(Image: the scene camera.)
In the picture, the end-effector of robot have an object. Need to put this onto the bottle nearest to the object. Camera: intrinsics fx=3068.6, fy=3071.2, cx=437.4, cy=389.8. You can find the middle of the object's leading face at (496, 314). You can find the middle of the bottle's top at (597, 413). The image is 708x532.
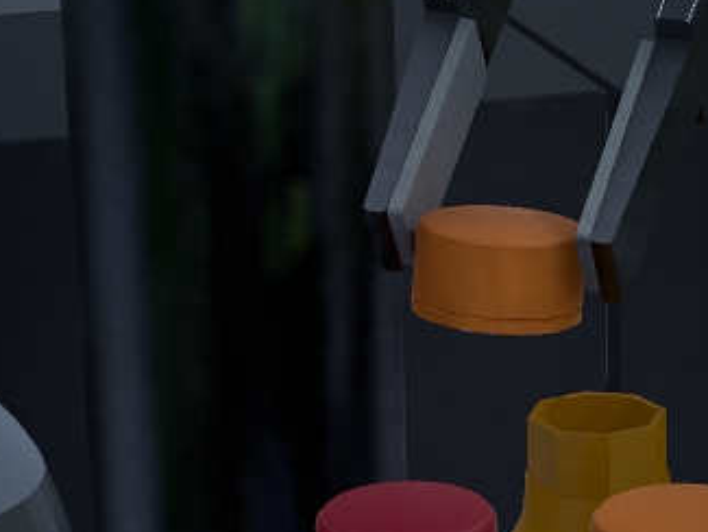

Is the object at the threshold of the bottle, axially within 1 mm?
no
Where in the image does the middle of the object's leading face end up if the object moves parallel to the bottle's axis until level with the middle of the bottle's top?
(498, 423)
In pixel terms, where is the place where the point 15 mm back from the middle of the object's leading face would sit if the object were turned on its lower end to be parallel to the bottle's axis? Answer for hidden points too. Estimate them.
(494, 238)
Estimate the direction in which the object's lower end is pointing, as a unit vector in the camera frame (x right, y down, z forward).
[-0.06, 0.96, 0.27]
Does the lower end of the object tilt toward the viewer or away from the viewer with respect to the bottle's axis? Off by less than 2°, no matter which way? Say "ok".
toward
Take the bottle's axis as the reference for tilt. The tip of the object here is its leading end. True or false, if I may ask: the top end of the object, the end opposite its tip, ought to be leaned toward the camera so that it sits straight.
True
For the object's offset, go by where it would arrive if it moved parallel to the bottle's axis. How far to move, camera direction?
5.6 mm away from the camera.
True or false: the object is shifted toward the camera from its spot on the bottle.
True
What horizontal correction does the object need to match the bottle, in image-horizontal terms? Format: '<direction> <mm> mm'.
right 19.1 mm
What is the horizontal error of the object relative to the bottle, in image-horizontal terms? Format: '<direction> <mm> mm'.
left 19.1 mm
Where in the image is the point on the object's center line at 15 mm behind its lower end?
(501, 237)
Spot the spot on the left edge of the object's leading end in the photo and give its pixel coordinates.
(410, 308)
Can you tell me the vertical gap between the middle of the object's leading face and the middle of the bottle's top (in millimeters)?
21.9 mm
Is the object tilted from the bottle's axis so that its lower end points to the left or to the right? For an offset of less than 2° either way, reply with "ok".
left
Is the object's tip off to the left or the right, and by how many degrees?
The left, 4.9°
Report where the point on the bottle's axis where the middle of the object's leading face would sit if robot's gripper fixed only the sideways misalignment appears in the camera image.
(596, 304)
